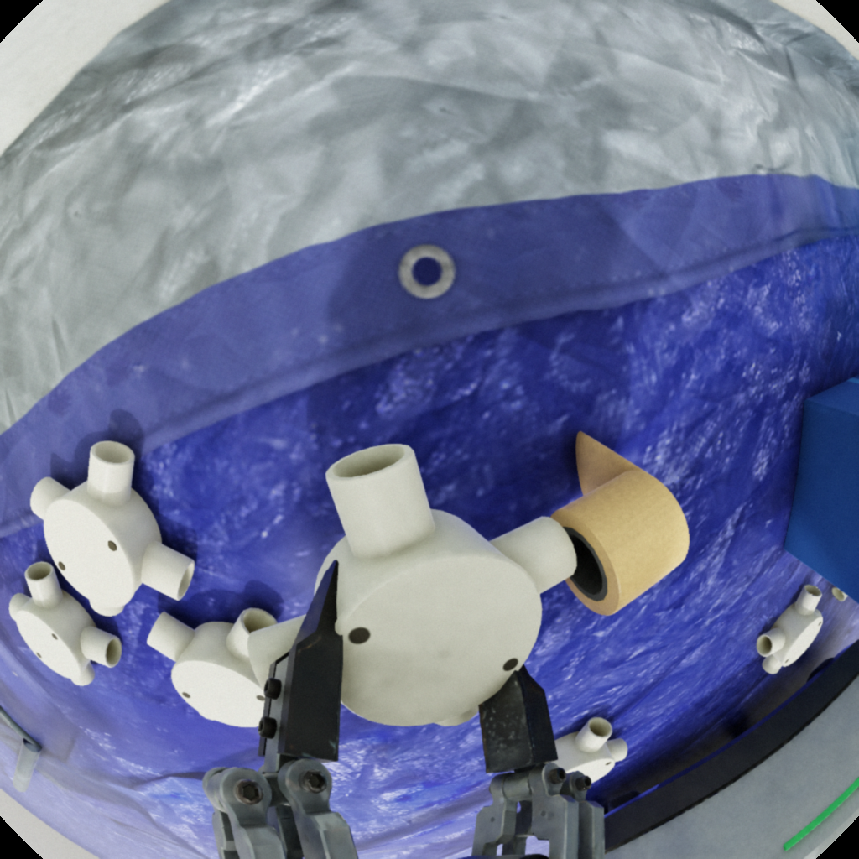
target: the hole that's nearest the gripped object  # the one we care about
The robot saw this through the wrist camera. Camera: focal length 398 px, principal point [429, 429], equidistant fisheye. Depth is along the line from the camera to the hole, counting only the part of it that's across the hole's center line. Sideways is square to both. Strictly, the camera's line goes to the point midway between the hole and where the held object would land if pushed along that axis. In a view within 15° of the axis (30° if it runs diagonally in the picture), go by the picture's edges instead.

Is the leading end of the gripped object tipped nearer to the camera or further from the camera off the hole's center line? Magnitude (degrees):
further, 4°
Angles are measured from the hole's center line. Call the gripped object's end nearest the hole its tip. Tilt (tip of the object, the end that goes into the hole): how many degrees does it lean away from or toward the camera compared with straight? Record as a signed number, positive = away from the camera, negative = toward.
4°
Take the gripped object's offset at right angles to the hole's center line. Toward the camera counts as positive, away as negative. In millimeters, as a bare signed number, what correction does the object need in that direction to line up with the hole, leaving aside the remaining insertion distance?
1.5
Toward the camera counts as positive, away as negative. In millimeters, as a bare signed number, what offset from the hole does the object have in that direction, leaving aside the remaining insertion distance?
-1.5
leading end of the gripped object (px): [556, 546]
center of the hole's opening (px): [580, 564]
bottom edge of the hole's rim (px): [596, 594]
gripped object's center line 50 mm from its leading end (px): [431, 606]
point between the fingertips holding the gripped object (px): [418, 588]
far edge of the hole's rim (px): [568, 570]
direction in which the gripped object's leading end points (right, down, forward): [0.91, -0.31, 0.28]
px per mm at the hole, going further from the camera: 1.1
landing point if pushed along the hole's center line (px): [565, 541]
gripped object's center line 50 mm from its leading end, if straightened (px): [431, 608]
